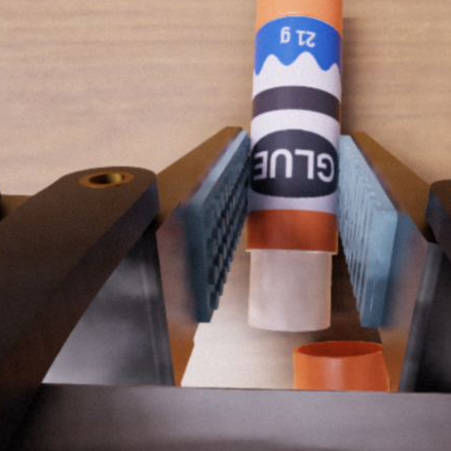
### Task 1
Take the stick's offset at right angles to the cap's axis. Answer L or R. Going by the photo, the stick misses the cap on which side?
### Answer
L
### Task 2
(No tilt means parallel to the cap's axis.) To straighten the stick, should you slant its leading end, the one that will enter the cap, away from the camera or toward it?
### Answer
toward
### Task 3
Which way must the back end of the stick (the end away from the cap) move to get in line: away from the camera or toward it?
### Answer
Away from the camera
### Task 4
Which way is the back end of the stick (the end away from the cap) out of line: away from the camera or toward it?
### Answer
Toward it
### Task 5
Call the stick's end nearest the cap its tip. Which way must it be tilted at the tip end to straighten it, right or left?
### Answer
right
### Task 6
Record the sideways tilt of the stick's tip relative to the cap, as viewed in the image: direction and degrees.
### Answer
Left, 4°
